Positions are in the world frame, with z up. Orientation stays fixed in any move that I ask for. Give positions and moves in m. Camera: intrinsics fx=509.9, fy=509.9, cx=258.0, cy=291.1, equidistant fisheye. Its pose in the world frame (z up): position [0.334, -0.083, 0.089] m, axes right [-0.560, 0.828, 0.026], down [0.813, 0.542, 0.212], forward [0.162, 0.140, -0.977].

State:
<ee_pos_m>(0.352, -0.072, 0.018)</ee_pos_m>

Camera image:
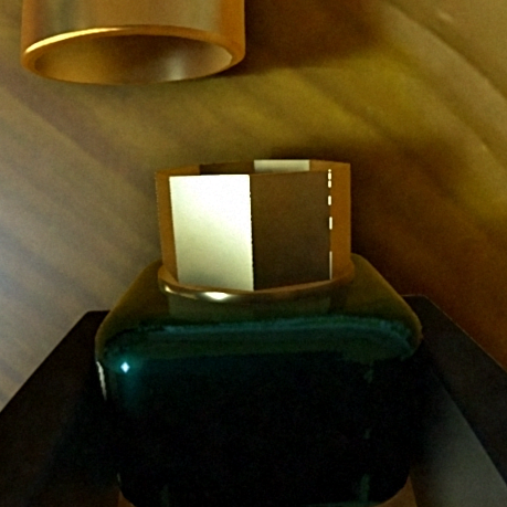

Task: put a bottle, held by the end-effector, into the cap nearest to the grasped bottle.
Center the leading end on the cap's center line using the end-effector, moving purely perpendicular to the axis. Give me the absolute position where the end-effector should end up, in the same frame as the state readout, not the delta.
(0.361, -0.085, 0.016)
